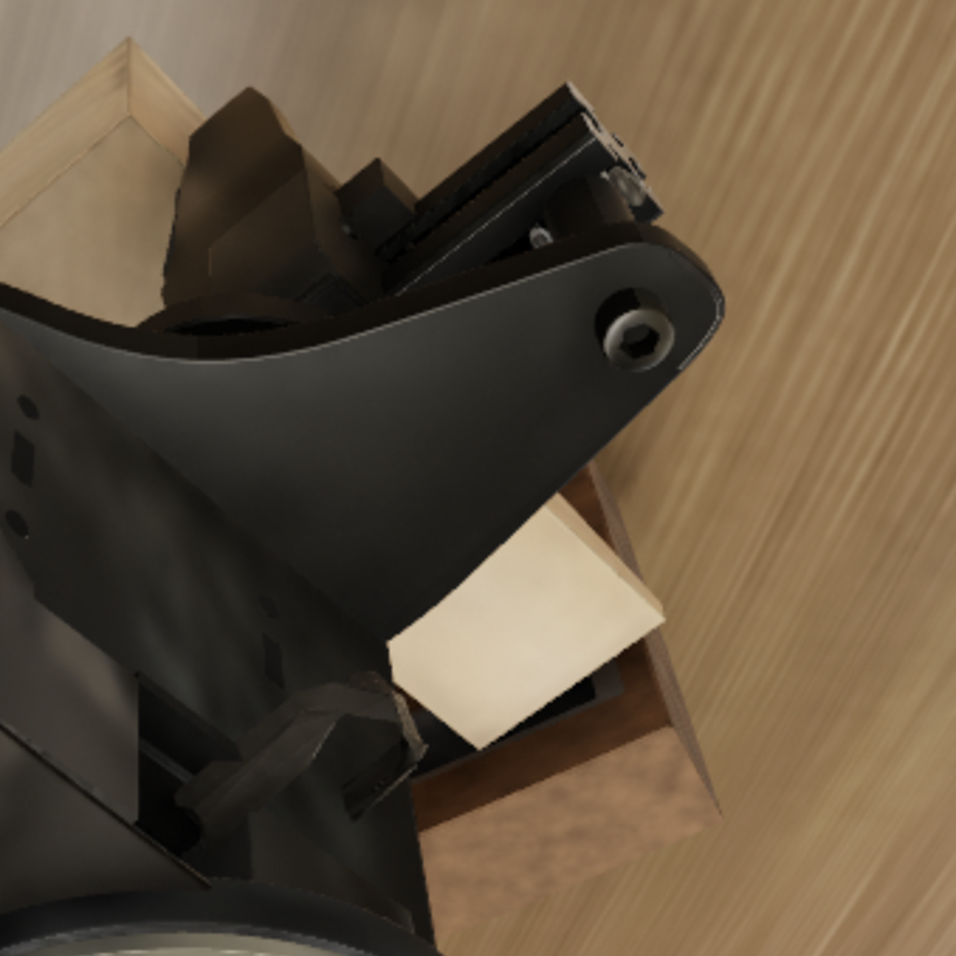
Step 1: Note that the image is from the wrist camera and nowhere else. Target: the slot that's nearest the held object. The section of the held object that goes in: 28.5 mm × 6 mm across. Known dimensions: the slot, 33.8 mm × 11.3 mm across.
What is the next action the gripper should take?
Swing the held object's tail end 13° to the right and 4° toward the viewer, pivoting on its leading end. Move the held object 13.6 mm to the left and 12.0 mm away from the viewer. Then push it straight in.

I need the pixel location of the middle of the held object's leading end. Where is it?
[572, 680]

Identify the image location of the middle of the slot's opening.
[469, 723]

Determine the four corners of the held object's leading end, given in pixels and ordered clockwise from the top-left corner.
[478, 732], [663, 605], [670, 624], [481, 753]

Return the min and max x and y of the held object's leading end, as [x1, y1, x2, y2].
[478, 605, 670, 753]

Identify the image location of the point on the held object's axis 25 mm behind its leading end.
[442, 558]

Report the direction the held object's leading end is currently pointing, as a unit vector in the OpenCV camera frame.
[0.66, 0.65, 0.37]

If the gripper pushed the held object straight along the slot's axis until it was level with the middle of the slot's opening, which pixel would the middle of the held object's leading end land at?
[594, 718]
